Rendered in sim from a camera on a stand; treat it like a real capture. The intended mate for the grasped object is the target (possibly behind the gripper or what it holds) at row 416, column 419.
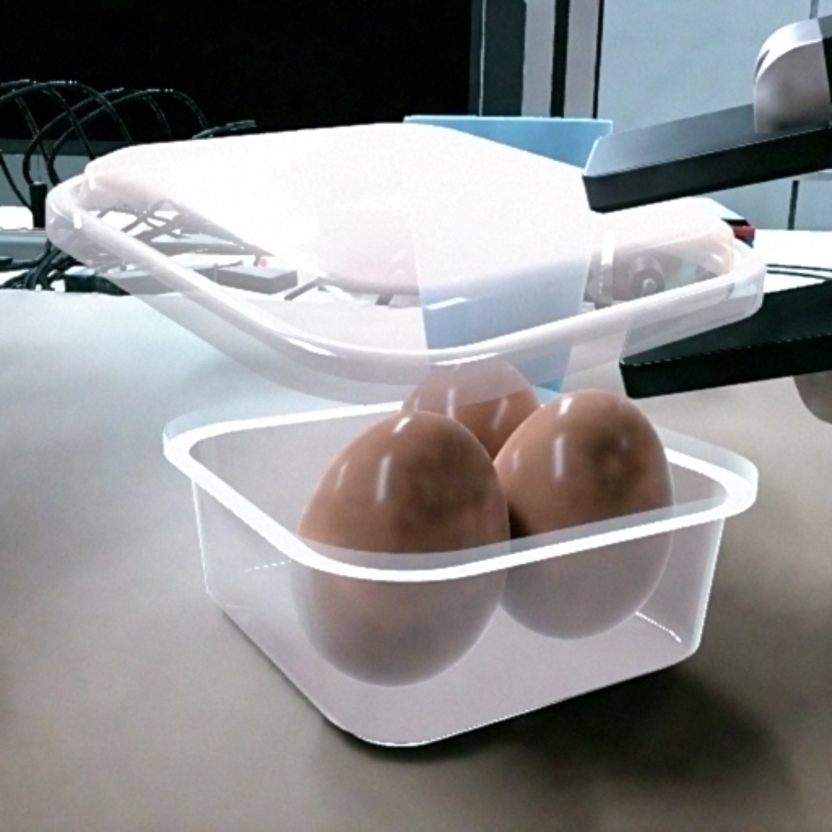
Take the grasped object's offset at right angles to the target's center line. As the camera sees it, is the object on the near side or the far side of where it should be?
the near side
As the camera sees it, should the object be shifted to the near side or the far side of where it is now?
the far side
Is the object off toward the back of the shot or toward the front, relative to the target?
Toward the front
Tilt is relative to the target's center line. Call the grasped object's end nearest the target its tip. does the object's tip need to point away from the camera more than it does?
no
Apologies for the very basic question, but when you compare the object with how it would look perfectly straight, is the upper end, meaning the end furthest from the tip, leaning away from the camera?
No
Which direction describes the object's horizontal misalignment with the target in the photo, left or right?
Left
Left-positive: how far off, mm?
3.6 mm
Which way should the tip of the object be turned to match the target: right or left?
Right
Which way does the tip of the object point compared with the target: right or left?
Left
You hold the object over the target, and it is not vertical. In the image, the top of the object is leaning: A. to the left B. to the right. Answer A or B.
B
